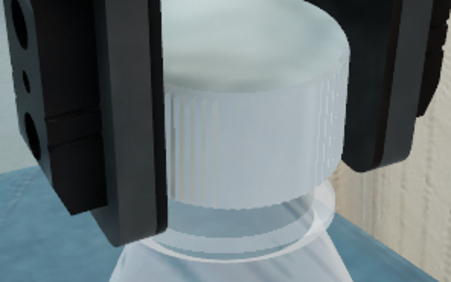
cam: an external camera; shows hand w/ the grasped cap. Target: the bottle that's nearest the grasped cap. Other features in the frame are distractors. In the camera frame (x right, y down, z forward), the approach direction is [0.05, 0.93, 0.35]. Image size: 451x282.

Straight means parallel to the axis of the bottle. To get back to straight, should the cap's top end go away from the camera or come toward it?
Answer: Away

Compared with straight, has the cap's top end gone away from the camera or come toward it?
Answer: Toward

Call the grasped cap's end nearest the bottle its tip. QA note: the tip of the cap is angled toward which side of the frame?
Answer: Left

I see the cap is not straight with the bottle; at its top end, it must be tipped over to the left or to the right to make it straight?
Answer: It must be tipped to the left.
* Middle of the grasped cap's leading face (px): [228, 140]
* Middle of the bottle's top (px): [226, 192]
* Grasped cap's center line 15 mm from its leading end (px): [230, 50]
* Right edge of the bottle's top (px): [335, 189]
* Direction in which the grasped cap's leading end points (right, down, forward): [0.02, 0.87, 0.49]
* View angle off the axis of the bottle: 62 degrees
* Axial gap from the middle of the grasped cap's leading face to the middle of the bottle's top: 8.3 mm
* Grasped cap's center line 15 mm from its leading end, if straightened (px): [225, 44]
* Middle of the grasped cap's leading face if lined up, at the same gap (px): [224, 141]
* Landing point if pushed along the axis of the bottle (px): [229, 191]
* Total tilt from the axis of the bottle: 9 degrees
